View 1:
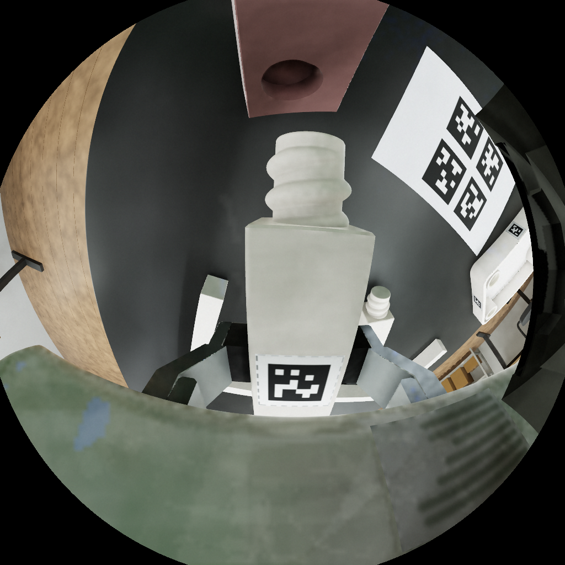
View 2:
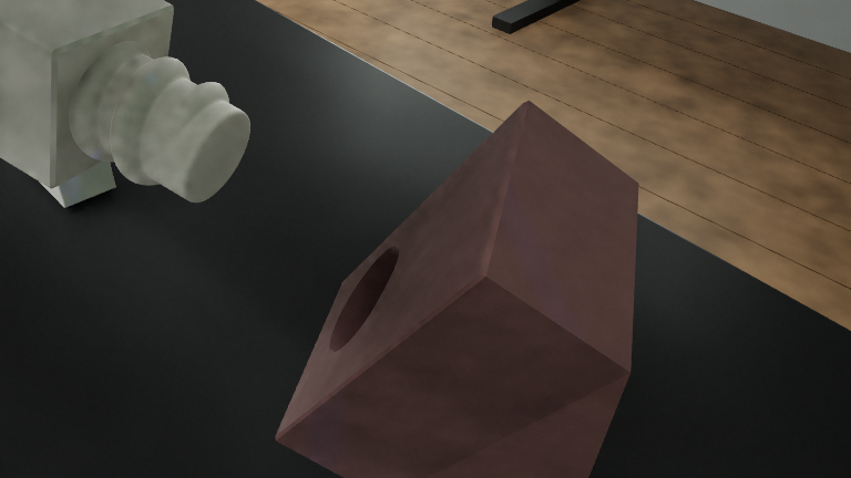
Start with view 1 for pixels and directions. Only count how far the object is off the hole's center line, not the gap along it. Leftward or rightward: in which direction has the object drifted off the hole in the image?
Leftward
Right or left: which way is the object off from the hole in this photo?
It's off to the left.
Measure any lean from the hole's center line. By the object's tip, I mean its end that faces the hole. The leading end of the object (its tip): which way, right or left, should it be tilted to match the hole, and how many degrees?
Left, 17°
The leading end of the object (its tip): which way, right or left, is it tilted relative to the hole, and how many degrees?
Right, 17°
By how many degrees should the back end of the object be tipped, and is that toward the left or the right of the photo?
17°, toward the right.
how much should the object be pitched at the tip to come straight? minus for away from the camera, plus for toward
-12°
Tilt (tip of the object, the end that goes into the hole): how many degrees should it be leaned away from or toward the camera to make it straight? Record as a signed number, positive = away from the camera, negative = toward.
12°
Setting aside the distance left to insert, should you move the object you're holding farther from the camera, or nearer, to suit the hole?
Farther
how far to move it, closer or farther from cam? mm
farther, 8.6 mm
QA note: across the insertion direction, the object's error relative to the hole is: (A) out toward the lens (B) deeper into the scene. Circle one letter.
A
